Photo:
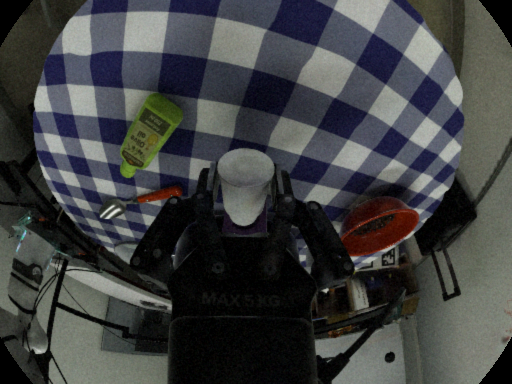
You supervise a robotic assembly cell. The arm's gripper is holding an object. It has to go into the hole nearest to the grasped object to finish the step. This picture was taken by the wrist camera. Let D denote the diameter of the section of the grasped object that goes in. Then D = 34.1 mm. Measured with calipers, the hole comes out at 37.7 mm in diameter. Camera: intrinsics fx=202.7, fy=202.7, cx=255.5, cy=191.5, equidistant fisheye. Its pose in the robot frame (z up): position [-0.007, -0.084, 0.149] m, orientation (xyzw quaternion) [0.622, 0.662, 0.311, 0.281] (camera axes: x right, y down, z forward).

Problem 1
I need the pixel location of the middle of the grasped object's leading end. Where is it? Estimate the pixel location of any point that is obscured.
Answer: (243, 215)

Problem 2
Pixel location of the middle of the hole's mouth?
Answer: (245, 217)

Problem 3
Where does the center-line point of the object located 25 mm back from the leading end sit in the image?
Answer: (244, 200)

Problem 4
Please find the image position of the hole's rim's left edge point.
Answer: (230, 220)

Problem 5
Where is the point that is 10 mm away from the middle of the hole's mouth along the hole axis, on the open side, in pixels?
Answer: (244, 212)

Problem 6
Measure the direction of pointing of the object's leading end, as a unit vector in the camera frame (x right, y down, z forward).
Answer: [-0.08, 0.65, 0.76]

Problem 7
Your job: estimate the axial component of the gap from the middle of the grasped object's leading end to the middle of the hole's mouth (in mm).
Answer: 36.5

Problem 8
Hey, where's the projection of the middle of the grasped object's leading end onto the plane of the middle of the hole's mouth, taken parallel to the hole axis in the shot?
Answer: (247, 231)

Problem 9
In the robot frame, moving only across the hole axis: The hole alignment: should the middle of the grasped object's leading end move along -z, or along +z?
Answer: -z

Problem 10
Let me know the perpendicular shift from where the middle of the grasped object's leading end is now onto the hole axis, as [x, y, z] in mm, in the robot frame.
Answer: [0.4, -2.9, -21.5]

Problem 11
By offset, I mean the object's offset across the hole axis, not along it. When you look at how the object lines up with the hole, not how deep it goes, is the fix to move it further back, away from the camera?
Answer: Yes

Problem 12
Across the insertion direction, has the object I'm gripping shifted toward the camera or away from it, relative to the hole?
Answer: It has shifted toward the camera.

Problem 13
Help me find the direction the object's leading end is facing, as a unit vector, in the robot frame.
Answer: [1.00, -0.01, 0.00]

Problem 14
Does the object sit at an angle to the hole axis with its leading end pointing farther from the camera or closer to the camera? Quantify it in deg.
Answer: 2.1 degrees farther
